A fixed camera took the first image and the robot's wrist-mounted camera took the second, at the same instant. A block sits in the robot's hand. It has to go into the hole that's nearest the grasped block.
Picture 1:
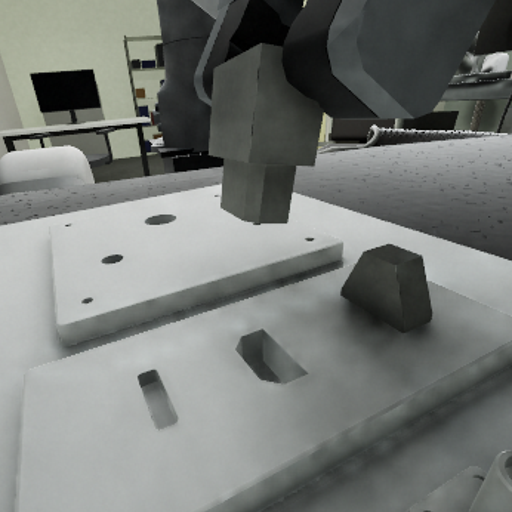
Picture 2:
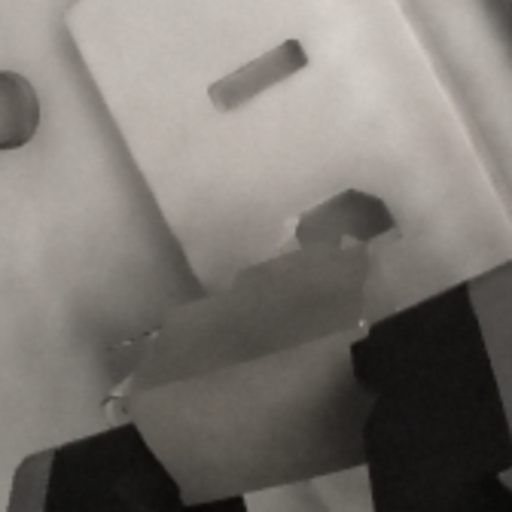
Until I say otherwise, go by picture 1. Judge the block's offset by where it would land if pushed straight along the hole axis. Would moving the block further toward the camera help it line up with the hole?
Yes
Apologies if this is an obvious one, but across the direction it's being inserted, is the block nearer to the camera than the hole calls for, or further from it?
further
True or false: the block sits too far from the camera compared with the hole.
True
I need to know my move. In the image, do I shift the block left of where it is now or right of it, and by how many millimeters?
Right of it, 2.9 mm
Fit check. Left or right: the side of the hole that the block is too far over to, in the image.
Left
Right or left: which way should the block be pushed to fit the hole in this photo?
It should be pushed to the right.
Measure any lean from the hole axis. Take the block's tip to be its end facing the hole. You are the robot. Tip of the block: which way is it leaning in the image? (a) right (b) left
b
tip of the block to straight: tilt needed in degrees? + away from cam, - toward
+7°
